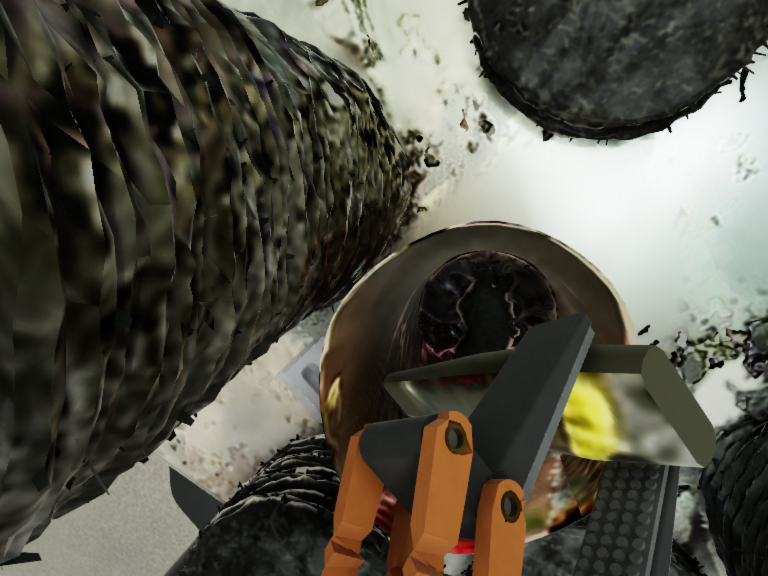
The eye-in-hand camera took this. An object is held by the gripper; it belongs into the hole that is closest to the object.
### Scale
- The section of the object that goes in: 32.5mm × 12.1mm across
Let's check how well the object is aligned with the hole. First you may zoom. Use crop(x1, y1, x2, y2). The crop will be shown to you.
crop(260, 250, 560, 550)
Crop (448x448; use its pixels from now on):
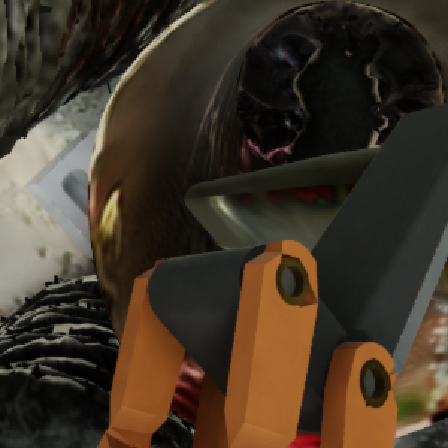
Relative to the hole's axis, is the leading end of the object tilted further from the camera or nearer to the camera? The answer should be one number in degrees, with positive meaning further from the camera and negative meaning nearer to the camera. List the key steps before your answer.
If it were straight, the object would be seen about 26° from end-on
It's seen about 31° from end-on
Its back end leans 31 - 26 = 5° further from the camera, so its leading end points nearer to the camera
Answer: -5
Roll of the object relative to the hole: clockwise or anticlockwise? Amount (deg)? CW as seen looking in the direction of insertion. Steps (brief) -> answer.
Across its leading end, its midline runs from [202, 226] to [219, 206]
Matched to the hole, that would run from [202, 226] to [219, 206]
So it's rolled about 0°
Answer: 0 degrees
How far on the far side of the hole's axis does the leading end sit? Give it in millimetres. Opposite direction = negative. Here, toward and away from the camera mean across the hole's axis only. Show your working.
Leading end at [211, 216], hole at [89, 198]
Gap along the axis ≈ 134.7 mm
Pushed straight in, it lands at [102, 217]
Its miss has a component of 11.6 px further from the camera
Scale that way ≈ 1.78 px/mm
Offset = 11.6 / 1.78 = 6.5 mm
Answer: 6.5
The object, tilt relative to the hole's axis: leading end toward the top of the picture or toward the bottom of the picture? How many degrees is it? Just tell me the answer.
2 degrees up
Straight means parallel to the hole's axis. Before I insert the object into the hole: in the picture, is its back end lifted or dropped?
Dropped
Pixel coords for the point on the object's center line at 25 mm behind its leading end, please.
[249, 218]
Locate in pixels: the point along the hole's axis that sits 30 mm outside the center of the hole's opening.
[106, 196]
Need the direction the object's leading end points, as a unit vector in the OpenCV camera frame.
[-0.49, 0.17, 0.85]
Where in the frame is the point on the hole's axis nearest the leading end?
[193, 187]
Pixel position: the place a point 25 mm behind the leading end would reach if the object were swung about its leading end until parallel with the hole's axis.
[243, 216]
